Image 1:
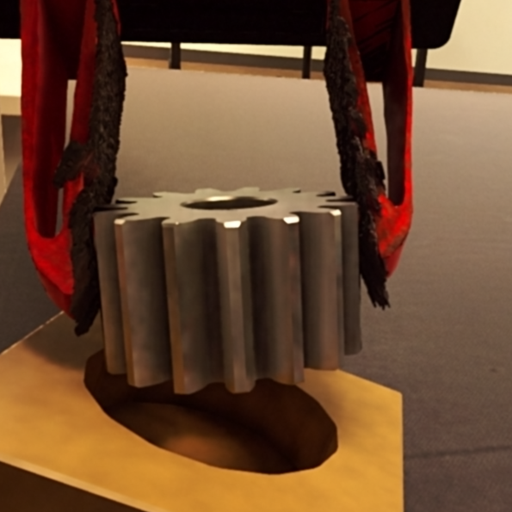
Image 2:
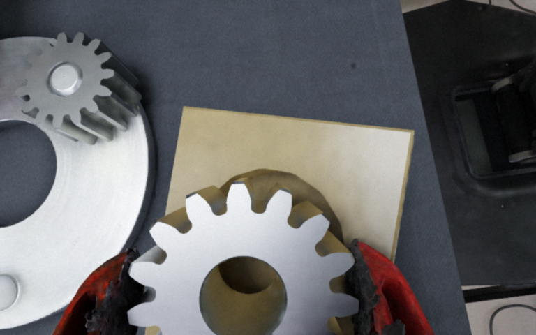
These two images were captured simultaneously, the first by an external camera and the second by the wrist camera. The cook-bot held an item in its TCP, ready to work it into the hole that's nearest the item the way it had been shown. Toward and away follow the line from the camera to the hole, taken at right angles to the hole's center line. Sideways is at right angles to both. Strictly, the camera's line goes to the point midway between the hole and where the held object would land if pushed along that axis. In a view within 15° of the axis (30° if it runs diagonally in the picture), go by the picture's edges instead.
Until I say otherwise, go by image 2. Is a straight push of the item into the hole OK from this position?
Not yet. Swing the item's back end 12° toward the top of the picture and 19° further from the camera, pivoting on its leading end. Move the item 1.8 mm toward the top of the picture and 1.2 mm nearer to the camera. Then guide it straight in.
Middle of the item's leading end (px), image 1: [237, 349]
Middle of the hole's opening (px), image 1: [217, 399]
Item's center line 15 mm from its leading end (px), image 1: [232, 263]
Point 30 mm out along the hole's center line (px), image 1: [278, 239]
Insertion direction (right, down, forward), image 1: [-0.38, 0.91, 0.19]
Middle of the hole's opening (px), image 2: [264, 249]
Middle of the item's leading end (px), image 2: [249, 262]
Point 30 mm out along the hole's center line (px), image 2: [205, 270]
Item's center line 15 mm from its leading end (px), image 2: [246, 281]
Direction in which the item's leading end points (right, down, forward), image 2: [-0.01, 0.00, 1.00]
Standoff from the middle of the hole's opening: 8.8 mm
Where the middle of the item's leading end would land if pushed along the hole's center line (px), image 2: [262, 257]
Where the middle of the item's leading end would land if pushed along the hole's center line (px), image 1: [220, 395]
